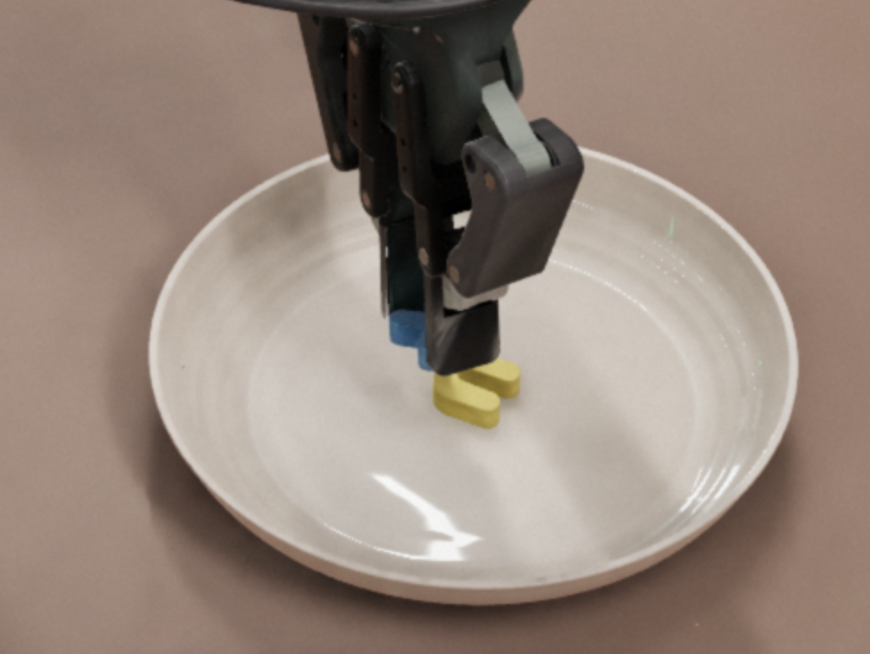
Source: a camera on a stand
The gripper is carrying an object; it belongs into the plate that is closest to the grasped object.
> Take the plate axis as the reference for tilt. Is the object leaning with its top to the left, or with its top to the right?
Top to the left
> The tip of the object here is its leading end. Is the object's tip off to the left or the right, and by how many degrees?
The right, 4°
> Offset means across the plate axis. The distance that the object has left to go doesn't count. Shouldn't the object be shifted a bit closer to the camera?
No
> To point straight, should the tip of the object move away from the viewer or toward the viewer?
away
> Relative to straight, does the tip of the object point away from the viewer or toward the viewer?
toward
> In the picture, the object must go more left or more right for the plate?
More right
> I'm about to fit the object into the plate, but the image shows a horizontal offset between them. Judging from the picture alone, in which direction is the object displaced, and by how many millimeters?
Left, 10.4 mm.
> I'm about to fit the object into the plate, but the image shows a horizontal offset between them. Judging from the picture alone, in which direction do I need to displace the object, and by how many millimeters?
Right, 10.4 mm.
